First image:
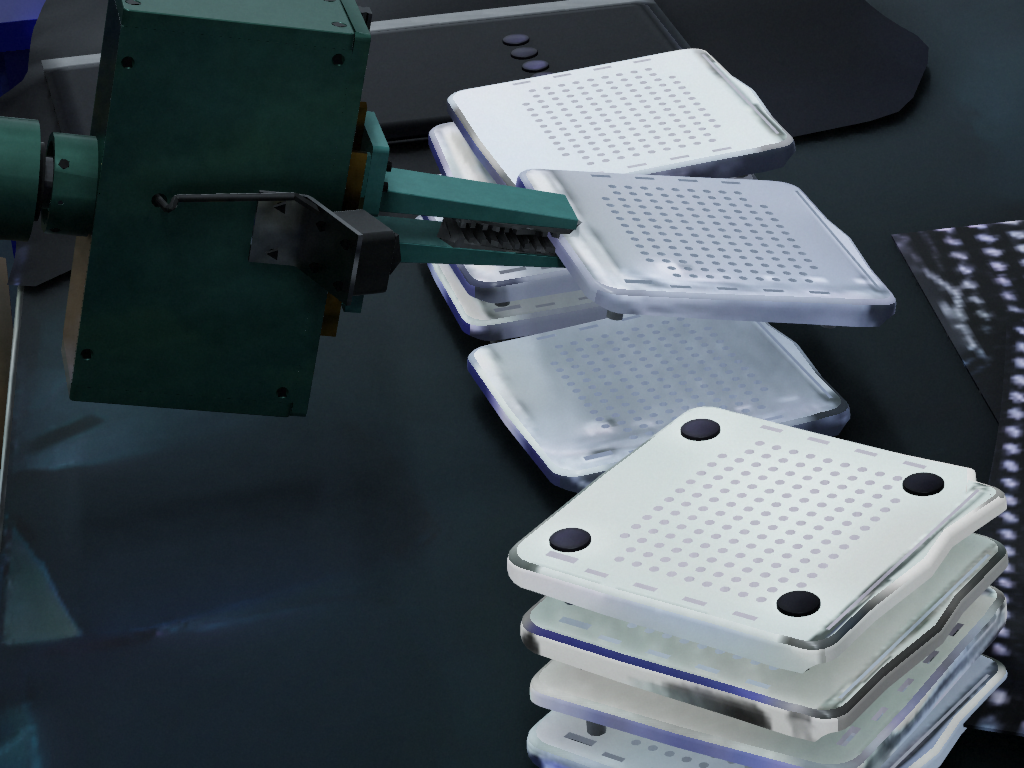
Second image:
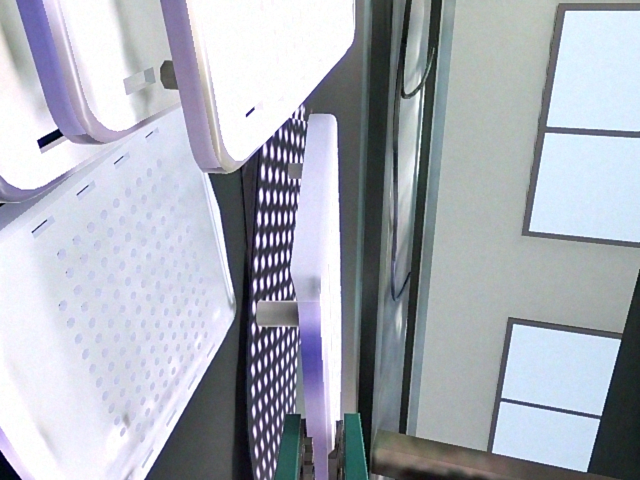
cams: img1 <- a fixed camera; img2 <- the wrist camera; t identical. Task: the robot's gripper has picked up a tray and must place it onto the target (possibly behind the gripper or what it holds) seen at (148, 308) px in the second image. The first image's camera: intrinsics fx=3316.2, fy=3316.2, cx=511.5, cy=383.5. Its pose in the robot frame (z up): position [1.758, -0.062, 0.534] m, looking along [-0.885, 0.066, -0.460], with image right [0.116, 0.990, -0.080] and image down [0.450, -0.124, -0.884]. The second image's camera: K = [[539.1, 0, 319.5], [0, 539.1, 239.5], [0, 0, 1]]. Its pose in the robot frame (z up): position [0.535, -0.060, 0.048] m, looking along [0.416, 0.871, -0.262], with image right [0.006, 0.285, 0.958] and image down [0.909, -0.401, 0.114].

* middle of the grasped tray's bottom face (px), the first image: [689, 276]
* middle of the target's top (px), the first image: [654, 377]
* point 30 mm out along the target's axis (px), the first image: [649, 307]
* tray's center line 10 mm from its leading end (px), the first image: [693, 251]
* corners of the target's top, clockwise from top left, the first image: [458, 349], [740, 285], [860, 406], [558, 479]
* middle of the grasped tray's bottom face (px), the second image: [285, 324]
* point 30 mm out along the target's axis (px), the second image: [227, 321]
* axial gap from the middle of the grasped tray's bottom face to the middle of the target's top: 45 mm
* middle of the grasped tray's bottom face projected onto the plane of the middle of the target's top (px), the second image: [173, 305]
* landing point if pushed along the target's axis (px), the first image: [695, 381]

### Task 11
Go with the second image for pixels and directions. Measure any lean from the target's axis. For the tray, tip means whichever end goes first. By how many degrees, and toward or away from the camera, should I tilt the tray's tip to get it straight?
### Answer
10 degrees, away from the camera.

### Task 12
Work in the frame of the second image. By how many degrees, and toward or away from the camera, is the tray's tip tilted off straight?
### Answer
10 degrees, toward the camera.

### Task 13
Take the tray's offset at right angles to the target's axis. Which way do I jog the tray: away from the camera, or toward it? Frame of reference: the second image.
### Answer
toward

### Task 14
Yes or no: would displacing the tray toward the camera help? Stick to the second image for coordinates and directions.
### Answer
Yes

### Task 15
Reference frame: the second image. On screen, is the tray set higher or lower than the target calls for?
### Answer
higher

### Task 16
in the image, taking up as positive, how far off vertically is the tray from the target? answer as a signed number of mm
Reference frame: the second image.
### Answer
+2 mm

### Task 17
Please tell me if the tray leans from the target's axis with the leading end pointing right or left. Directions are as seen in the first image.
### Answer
left

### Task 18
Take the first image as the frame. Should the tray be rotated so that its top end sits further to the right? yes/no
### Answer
no
